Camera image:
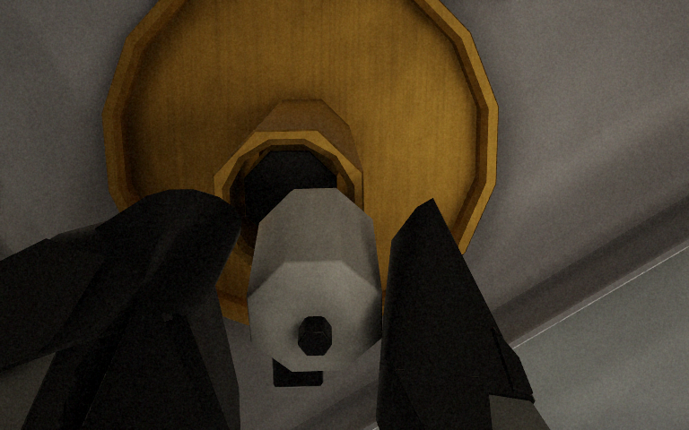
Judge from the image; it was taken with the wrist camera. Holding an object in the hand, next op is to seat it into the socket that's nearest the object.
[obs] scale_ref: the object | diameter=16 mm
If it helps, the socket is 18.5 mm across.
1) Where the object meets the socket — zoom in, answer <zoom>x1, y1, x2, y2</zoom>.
<zoom>130, 100, 460, 430</zoom>
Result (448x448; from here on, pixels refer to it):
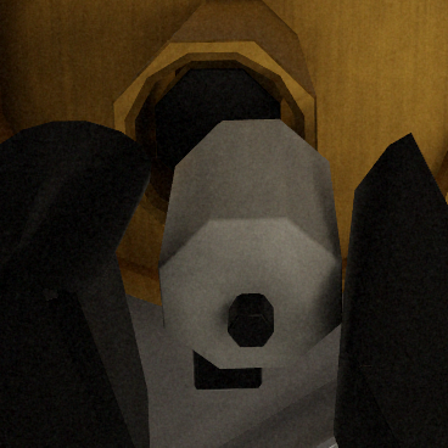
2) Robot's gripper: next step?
Tilt the object's rear end 14° up in the image, pivoting on its leading end. Shift the object 4 mm left and 3 mm up in the image. Then push it straight in.
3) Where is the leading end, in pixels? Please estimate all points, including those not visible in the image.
(253, 178)
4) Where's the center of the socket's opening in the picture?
(215, 141)
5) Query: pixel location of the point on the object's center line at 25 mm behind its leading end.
(251, 317)
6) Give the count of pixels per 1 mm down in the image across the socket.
8.7
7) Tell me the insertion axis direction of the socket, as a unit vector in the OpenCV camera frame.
[-0.02, -0.22, 0.97]
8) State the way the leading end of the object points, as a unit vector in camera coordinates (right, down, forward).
[-0.02, -0.46, 0.89]
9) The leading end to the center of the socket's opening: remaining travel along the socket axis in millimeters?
Unclear when looking along the axis: probably 0 to 7 mm. A look from the side would help.
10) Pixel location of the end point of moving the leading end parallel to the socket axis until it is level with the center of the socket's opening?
(254, 166)
